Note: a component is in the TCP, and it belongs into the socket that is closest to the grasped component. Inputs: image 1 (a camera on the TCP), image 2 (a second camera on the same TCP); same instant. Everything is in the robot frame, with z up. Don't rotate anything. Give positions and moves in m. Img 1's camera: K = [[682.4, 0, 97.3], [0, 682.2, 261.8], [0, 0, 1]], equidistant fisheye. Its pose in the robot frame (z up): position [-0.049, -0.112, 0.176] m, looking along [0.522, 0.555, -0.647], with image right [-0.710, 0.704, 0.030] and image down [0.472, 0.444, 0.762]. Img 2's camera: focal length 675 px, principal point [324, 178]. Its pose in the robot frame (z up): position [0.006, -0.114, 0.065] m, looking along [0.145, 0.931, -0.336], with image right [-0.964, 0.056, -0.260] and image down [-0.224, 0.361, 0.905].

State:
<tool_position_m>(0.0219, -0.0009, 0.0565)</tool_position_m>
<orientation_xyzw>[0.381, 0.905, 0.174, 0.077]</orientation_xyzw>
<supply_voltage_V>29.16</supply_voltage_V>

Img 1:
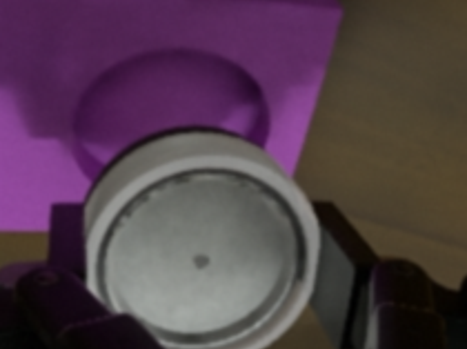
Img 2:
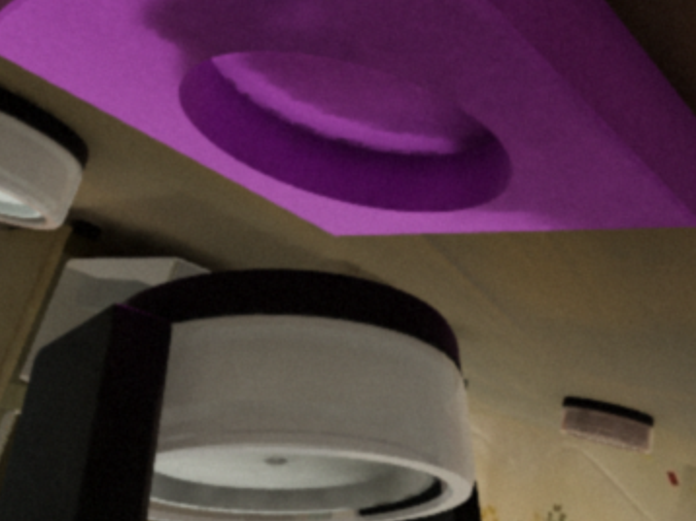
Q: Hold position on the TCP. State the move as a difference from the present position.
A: (0.0000, 0.0000, 0.0000)
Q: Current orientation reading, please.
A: [0.381, 0.905, 0.174, 0.077]
